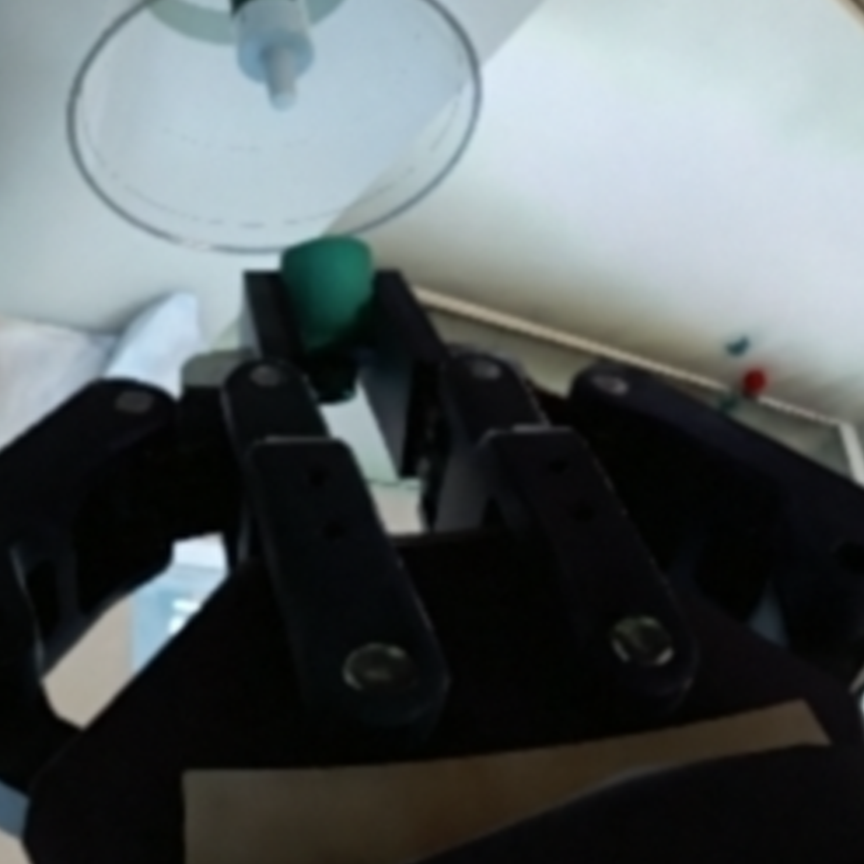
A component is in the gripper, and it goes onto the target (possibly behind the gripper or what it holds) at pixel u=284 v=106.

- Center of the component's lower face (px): (324, 253)
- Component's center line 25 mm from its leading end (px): (328, 385)
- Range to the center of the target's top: 20.1 cm
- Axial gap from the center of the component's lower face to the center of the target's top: 0.0419 m
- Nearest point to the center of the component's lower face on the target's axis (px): (311, 264)
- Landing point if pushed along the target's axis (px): (295, 94)
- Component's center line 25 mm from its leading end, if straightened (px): (343, 372)
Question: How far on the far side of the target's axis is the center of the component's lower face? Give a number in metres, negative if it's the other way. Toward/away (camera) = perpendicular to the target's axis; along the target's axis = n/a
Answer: -0.0029
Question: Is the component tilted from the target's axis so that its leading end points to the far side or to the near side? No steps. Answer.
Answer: Near side
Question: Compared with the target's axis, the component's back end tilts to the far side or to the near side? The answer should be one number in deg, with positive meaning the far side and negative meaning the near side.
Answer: 12
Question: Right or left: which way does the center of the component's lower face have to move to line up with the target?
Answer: Left
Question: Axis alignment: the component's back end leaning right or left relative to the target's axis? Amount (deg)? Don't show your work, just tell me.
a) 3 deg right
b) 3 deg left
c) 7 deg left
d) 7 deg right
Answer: c
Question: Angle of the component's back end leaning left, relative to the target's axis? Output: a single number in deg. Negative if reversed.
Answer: 7
